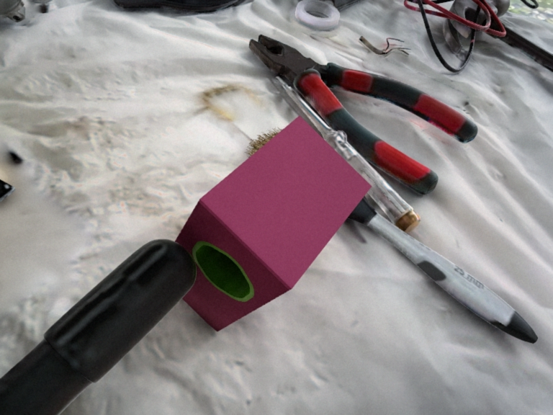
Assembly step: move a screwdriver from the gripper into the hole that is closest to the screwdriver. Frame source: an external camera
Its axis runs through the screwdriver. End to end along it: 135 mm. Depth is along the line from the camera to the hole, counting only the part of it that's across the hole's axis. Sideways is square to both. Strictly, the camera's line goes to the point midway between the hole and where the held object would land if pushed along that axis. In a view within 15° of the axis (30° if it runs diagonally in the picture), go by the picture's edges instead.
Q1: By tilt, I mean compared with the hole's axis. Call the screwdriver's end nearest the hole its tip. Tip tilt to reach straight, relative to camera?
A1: 9° away from the camera.
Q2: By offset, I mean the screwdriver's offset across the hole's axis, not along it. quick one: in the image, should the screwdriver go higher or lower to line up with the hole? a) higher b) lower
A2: b
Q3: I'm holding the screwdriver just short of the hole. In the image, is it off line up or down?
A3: up
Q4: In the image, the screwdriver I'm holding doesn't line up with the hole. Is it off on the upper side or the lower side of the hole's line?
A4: upper
